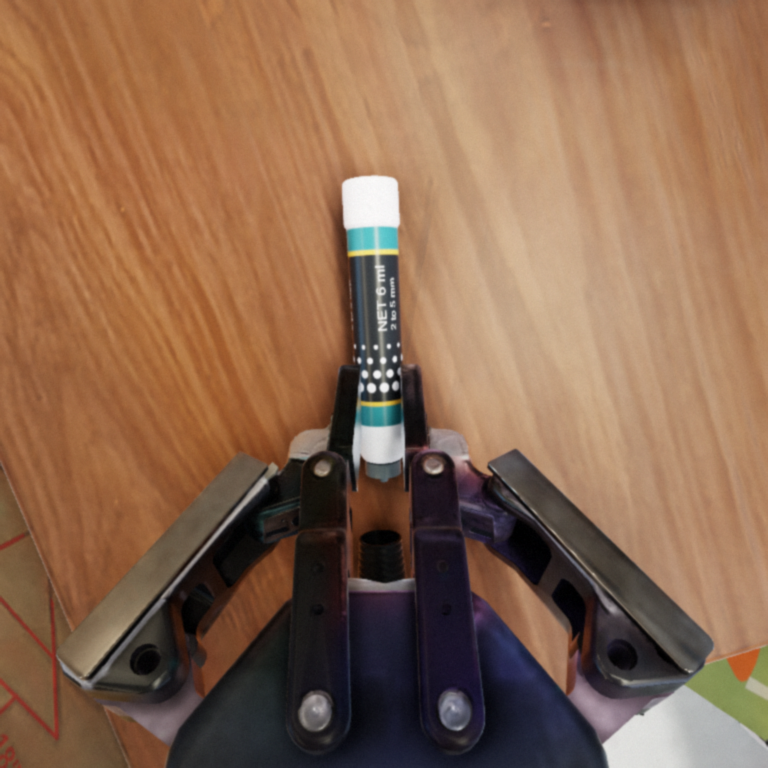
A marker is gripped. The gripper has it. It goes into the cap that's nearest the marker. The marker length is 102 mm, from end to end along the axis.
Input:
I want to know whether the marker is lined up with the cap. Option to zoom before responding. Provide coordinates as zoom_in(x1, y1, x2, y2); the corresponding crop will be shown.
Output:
zoom_in(250, 340, 510, 600)
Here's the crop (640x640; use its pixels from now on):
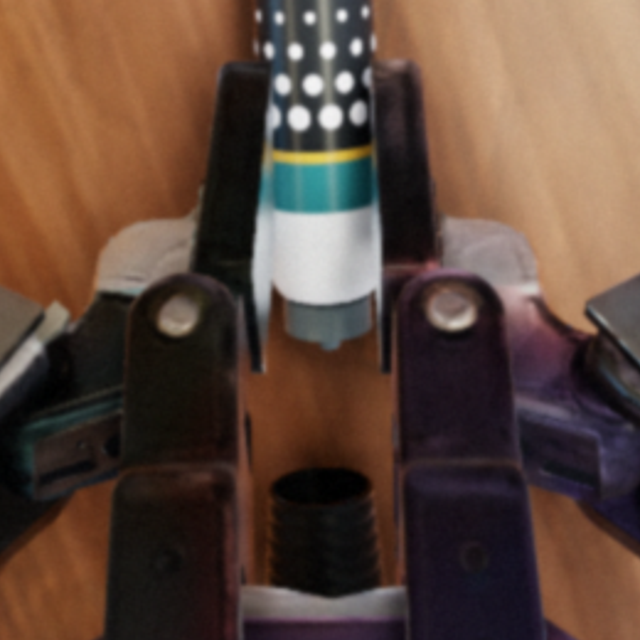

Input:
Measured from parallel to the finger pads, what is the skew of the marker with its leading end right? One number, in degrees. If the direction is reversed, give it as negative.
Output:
2

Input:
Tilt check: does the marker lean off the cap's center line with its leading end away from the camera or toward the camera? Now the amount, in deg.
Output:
Away, 6°
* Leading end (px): (329, 350)
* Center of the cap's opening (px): (320, 485)
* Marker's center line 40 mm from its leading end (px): (316, 79)
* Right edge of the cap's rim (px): (368, 482)
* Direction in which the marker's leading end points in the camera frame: [0.05, 0.98, 0.19]
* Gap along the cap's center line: 20.0 mm
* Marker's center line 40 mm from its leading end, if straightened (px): (315, 76)
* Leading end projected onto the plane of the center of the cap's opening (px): (336, 482)
